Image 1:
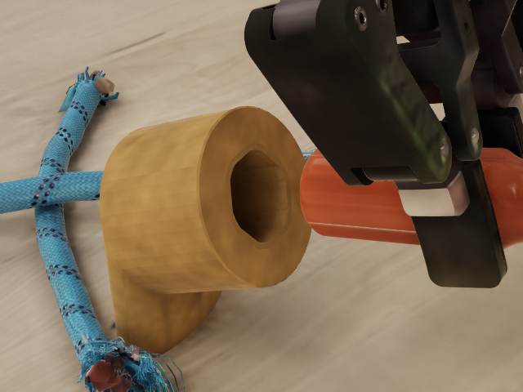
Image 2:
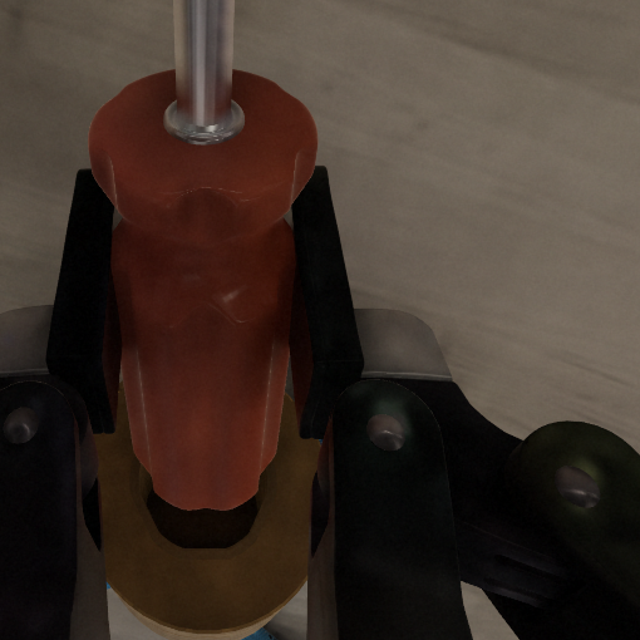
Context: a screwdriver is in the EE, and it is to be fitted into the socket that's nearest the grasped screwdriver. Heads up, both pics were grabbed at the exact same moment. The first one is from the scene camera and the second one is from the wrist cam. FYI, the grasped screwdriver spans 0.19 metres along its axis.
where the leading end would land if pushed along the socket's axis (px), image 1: (260, 196)
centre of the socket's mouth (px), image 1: (260, 195)
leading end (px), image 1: (317, 188)
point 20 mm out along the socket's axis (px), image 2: (203, 453)
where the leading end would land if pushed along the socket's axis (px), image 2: (203, 477)
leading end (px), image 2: (204, 448)
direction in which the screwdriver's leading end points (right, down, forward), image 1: [-0.84, -0.06, 0.54]
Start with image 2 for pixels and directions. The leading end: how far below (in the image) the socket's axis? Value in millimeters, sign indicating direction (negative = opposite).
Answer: 0
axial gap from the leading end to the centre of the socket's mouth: 24 mm
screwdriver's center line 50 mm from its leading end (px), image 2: (203, 295)
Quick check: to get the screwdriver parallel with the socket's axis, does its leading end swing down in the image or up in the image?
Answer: up
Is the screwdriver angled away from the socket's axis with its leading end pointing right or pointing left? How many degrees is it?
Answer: right, 0.5 degrees
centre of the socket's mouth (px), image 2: (202, 478)
